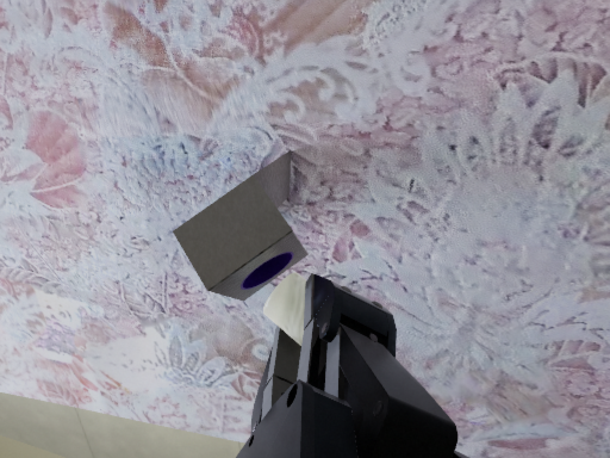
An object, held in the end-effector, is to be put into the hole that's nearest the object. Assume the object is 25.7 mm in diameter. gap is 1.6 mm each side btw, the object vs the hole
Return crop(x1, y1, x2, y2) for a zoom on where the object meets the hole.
crop(200, 230, 320, 350)
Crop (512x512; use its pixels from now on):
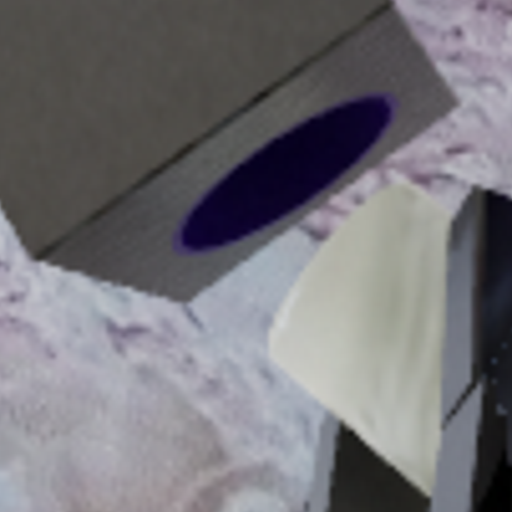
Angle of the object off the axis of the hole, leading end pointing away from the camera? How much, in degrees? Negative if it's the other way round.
0.9
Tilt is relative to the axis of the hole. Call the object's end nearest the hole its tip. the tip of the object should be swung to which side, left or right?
right
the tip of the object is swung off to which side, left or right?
left
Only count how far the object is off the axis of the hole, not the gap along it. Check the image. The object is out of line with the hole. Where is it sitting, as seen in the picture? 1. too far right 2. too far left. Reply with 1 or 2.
2
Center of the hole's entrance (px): [288, 175]
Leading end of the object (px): [336, 263]
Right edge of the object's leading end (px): [406, 178]
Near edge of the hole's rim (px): [267, 143]
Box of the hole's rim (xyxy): [181, 98, 389, 249]
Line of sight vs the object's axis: 77.1 degrees
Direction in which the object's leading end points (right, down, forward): [-0.77, -0.58, 0.27]
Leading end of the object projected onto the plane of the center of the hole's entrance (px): [283, 182]
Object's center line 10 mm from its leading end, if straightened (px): [383, 335]
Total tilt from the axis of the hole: 16.1 degrees
